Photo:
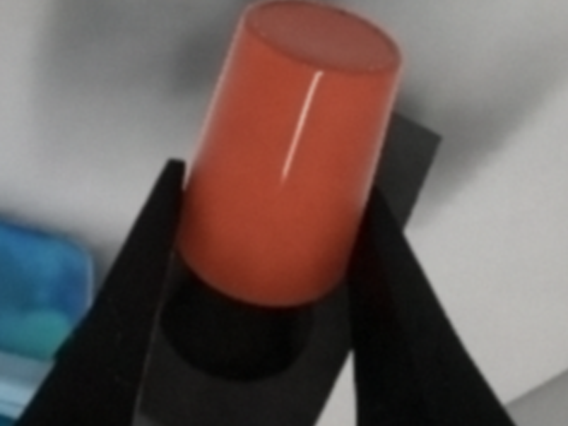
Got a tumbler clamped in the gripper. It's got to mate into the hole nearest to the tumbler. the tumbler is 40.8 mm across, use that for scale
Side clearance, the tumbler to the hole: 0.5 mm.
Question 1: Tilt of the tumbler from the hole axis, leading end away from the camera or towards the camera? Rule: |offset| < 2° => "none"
towards
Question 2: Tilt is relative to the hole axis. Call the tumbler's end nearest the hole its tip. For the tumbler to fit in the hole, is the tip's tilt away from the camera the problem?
No
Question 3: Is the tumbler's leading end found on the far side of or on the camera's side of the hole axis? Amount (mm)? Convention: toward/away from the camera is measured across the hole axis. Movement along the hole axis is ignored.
far side, 4.8 mm
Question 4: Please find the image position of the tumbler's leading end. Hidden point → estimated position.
(262, 238)
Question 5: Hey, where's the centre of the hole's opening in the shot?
(236, 307)
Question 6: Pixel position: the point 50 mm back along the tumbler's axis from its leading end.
(320, 46)
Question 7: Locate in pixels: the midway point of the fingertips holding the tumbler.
(276, 177)
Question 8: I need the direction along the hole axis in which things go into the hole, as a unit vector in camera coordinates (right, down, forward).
[-0.26, 0.68, 0.68]
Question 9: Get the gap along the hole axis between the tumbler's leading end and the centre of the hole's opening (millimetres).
27.1 mm
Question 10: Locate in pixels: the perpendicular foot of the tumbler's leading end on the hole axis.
(257, 254)
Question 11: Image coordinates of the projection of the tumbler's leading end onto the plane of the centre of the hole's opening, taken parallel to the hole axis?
(241, 292)
